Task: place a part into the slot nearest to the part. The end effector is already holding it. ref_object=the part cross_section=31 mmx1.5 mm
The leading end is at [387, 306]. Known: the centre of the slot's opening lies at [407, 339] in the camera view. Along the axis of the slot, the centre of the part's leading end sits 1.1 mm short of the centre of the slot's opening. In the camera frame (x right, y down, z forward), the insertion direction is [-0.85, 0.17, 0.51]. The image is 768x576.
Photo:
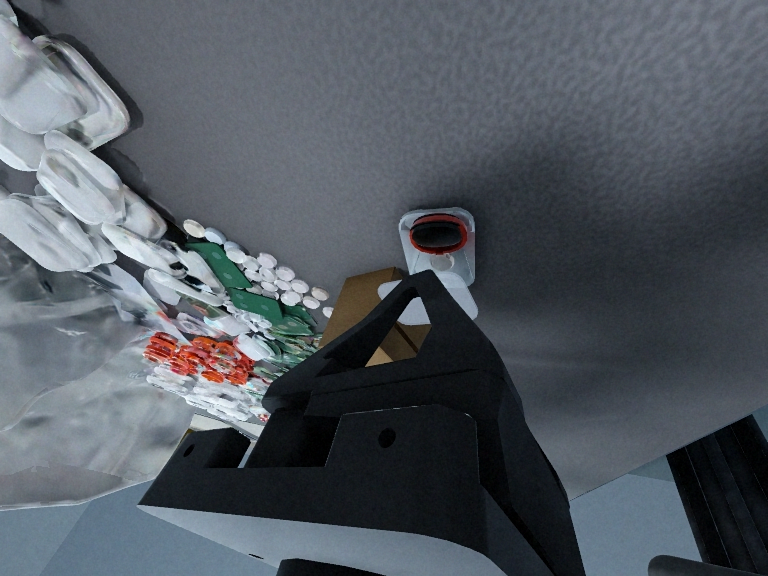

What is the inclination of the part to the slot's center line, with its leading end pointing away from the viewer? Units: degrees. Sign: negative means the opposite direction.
6.4
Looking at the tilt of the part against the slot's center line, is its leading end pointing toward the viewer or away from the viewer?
Away
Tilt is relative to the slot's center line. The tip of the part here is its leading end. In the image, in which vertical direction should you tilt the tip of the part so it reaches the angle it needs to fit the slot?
Down
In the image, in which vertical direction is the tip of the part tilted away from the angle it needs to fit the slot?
Up
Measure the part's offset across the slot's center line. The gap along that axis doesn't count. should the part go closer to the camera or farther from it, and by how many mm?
farther from the camera, 20.5 mm
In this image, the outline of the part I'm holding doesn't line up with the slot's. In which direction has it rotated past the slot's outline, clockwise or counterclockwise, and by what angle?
Clockwise, 7.3°.
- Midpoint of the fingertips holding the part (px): [433, 299]
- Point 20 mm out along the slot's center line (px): [438, 336]
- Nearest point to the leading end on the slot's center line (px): [409, 339]
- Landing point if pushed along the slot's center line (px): [386, 306]
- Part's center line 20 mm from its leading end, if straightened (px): [421, 301]
